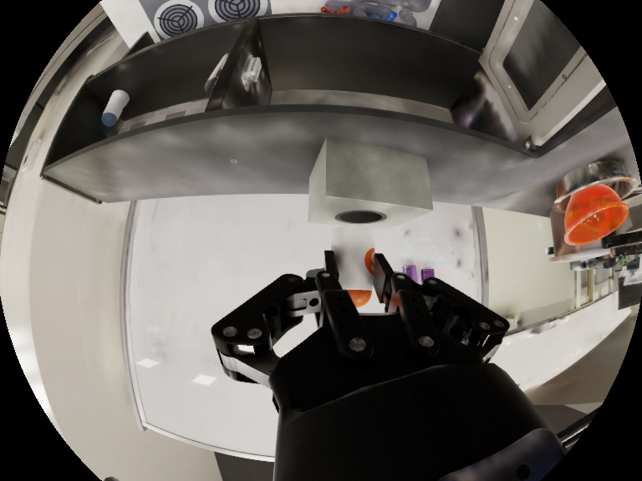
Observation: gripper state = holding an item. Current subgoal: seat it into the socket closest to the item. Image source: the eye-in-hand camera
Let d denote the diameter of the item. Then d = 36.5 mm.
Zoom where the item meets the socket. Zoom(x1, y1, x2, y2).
zoom(280, 140, 430, 290)
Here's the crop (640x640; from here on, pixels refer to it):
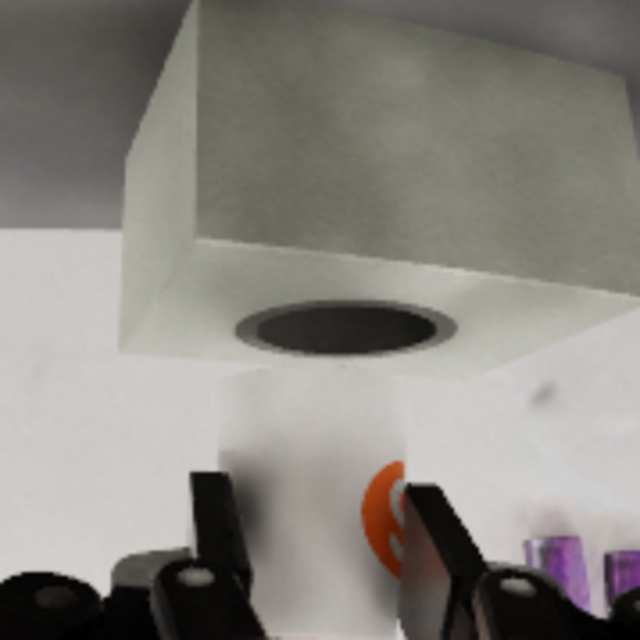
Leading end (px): (311, 396)
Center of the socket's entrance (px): (345, 332)
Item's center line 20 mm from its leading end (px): (310, 504)
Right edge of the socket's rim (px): (436, 331)
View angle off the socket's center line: 75 degrees
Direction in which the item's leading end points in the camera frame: [0.04, -0.97, 0.25]
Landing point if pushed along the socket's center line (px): (311, 304)
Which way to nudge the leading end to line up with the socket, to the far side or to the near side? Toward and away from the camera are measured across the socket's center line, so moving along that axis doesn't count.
Far side
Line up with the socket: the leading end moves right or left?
Right
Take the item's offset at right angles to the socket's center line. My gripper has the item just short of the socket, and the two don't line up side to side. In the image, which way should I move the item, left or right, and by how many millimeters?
Right, 6.7 mm
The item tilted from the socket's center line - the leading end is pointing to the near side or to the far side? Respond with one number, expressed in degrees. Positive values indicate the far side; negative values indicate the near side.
+5
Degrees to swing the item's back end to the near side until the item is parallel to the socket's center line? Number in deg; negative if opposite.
-5
